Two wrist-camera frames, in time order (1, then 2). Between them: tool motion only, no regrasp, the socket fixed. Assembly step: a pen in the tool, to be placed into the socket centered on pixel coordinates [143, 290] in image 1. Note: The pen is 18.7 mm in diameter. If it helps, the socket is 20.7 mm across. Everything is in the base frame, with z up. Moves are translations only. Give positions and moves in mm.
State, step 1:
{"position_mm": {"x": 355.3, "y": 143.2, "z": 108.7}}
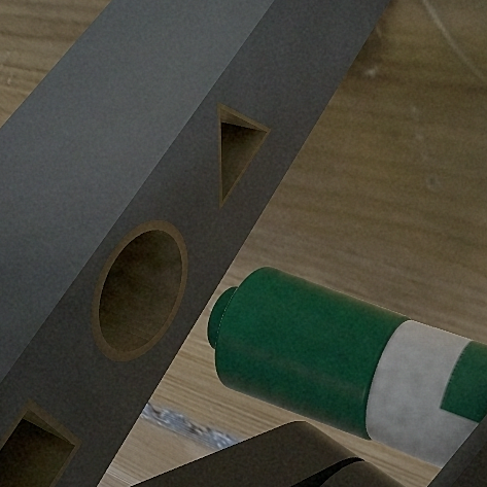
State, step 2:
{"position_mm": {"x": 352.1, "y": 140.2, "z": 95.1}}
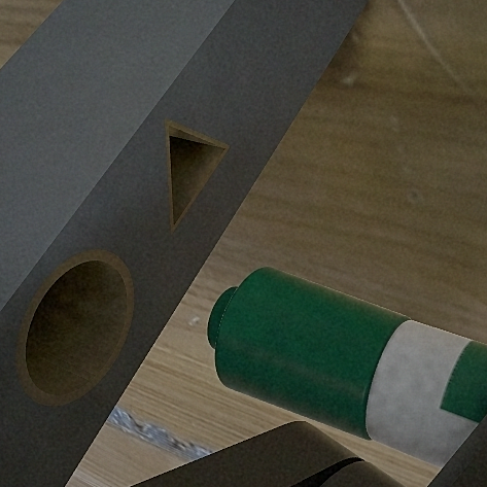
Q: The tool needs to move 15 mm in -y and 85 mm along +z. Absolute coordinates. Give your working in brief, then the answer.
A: Now at {"x": 352.1, "y": 140.2, "z": 95.1}
Move by {"x": 0.0, "y": -15.0, "z": 85.0}
x: 352.1 + 0.0 = 352.1
y: 140.2 - 15.0 = 125.2
z: 95.1 + 85.0 = 180.1
Answer: {"x": 352.1, "y": 125.2, "z": 180.1}
